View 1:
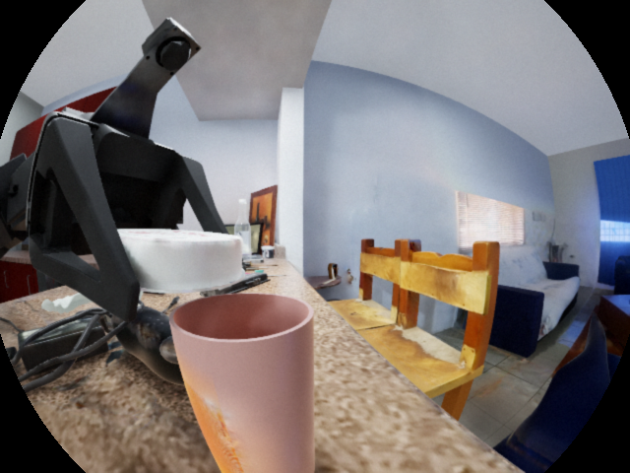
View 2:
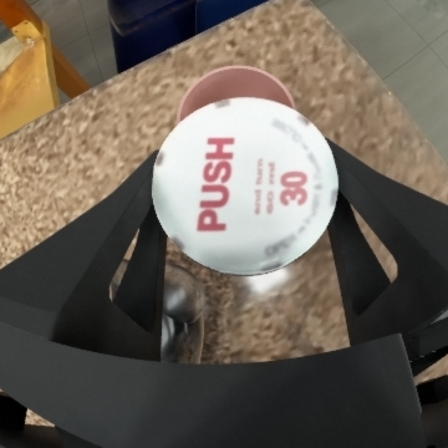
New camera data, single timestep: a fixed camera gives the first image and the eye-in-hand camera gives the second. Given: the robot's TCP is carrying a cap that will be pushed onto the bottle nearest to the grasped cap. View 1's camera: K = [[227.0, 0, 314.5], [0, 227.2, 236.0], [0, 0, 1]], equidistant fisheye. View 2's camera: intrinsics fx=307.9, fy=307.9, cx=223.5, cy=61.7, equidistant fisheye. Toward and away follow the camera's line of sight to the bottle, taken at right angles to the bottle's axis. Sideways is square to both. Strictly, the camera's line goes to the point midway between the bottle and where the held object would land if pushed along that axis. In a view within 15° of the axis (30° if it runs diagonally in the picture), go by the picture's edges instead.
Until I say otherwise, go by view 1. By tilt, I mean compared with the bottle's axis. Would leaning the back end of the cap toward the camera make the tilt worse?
Yes
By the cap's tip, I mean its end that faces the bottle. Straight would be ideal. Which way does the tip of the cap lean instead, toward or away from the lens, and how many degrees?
Away from the lens, 4°
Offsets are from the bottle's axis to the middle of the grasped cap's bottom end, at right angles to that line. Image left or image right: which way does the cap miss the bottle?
Image left
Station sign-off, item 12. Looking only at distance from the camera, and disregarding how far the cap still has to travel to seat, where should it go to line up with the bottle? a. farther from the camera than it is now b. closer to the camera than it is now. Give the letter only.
b
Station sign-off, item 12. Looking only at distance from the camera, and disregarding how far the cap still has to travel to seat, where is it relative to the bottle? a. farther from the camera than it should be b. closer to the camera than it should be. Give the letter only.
a
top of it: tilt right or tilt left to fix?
left
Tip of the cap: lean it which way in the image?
Right
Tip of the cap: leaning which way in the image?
Left
